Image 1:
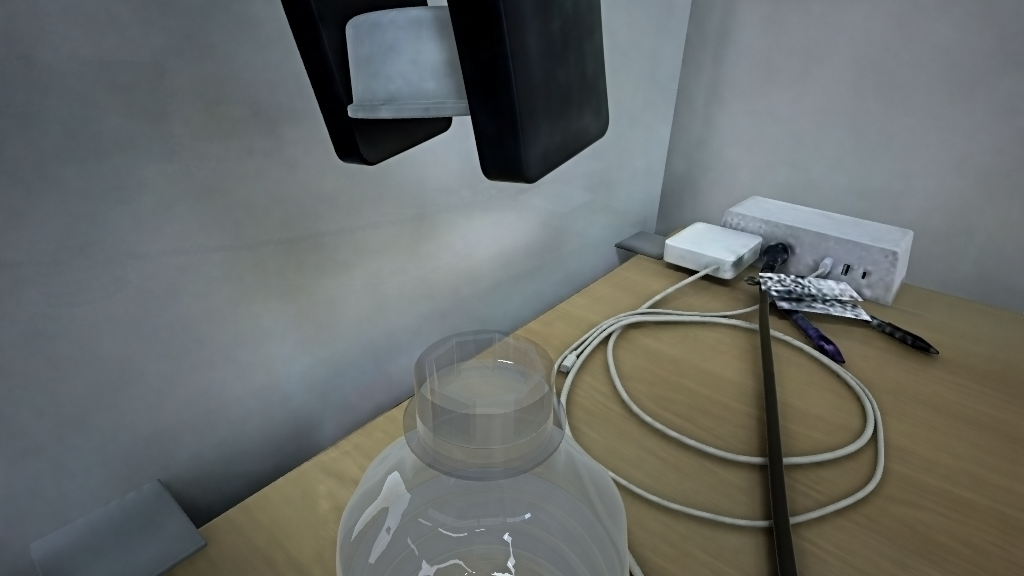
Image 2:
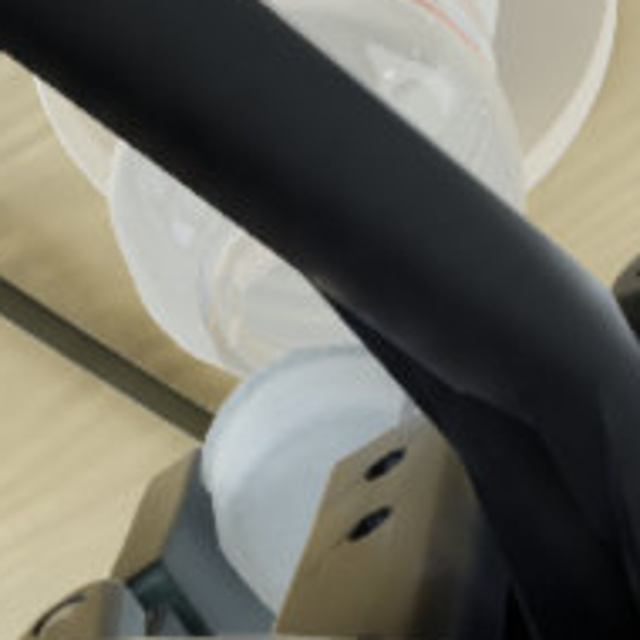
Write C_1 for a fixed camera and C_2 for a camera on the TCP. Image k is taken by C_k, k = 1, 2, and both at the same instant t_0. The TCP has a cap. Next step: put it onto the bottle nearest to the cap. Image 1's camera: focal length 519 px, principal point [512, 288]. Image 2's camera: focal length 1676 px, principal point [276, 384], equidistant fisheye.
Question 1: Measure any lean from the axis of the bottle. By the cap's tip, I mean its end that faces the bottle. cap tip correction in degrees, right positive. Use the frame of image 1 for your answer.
-3
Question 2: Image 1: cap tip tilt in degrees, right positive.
3
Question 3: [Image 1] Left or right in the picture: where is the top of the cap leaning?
Left
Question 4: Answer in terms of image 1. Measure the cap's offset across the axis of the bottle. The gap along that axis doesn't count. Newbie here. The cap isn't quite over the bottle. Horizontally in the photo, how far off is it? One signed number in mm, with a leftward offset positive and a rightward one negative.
+4.7 mm
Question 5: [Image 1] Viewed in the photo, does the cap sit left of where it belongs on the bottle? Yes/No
Yes
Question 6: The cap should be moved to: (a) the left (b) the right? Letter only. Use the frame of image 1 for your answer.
b
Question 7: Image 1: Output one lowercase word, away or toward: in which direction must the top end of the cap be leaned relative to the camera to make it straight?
toward
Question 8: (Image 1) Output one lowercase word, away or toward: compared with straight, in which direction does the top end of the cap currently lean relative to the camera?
away
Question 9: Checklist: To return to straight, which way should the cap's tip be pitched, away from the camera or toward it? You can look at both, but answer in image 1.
The tip should be pitched 6° away from the camera.
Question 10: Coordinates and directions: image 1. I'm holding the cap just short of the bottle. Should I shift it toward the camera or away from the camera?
I should shift it toward the camera.
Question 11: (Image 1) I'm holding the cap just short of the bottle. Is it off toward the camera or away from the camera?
It's off away from the camera.
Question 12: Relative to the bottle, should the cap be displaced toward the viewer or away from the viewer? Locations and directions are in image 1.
Toward the viewer
